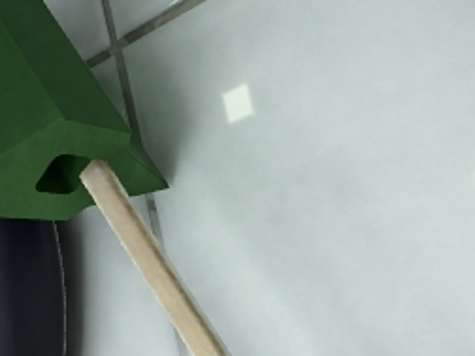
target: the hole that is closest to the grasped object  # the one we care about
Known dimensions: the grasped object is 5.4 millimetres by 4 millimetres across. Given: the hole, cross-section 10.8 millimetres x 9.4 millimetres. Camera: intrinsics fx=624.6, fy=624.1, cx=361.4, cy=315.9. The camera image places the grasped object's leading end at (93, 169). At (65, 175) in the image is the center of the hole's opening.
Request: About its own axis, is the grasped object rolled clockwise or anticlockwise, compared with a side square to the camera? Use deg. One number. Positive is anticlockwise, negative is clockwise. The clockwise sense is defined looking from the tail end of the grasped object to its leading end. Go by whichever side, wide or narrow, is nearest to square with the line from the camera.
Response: 32

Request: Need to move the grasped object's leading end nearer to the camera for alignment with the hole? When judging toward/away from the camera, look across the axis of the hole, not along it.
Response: no

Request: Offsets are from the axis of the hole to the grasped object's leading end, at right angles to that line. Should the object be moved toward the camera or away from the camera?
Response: away from the camera

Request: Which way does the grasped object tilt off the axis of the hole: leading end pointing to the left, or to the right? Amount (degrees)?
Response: 0 degrees

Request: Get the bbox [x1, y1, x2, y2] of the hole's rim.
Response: [31, 152, 98, 195]

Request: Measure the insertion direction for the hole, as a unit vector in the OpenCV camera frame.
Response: [-0.57, -0.79, 0.21]

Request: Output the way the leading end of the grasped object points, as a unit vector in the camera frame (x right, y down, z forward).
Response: [-0.57, -0.79, 0.21]

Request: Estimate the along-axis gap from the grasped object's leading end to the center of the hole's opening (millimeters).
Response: 4

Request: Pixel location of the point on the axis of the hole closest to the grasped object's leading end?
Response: (75, 191)

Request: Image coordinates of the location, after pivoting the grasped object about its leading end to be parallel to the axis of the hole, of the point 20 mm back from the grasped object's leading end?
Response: (144, 248)

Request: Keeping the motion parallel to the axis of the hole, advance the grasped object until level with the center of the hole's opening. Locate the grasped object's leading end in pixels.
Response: (83, 153)

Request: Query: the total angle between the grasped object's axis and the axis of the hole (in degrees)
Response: 0
